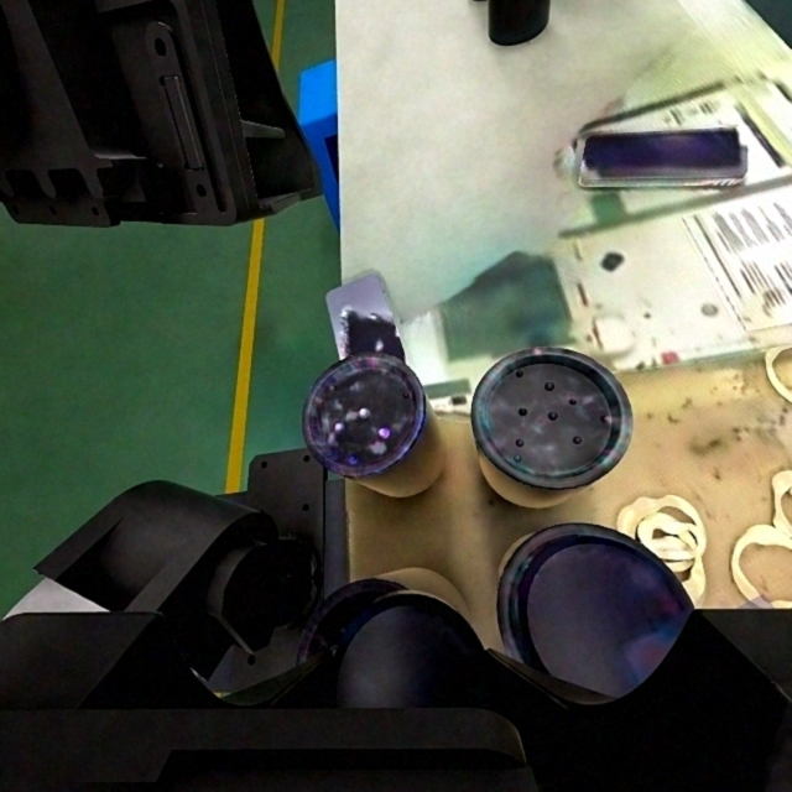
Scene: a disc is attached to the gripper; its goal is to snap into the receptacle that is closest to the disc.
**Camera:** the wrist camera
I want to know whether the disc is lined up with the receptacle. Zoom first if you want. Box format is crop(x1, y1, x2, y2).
crop(280, 402, 670, 792)
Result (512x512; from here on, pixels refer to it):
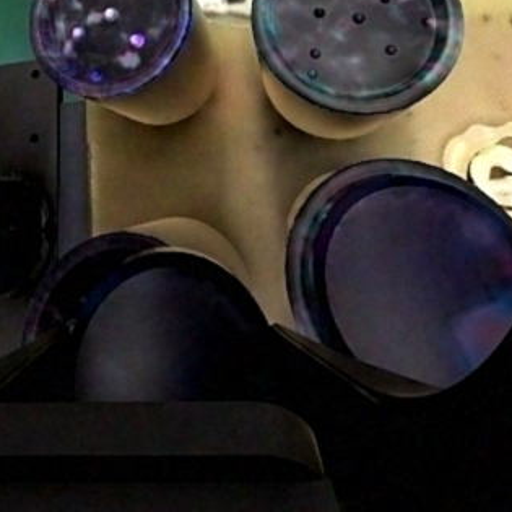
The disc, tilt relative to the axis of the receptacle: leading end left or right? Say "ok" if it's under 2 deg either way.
left
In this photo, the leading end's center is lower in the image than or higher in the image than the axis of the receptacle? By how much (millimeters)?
higher, 3.9 mm
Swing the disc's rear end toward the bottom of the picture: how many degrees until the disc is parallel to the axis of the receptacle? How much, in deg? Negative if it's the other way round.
1.1
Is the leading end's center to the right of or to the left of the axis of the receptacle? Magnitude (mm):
right, 18.3 mm
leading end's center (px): (170, 358)
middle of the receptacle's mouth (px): (120, 359)
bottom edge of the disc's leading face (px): (172, 490)
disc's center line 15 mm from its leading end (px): (172, 375)
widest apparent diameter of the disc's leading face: 244 px
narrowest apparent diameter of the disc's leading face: 198 px
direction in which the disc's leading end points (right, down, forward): [0.00, 0.40, 0.92]
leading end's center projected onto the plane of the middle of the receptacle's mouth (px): (176, 348)
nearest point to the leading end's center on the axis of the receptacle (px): (111, 368)
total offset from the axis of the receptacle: 18.7 mm
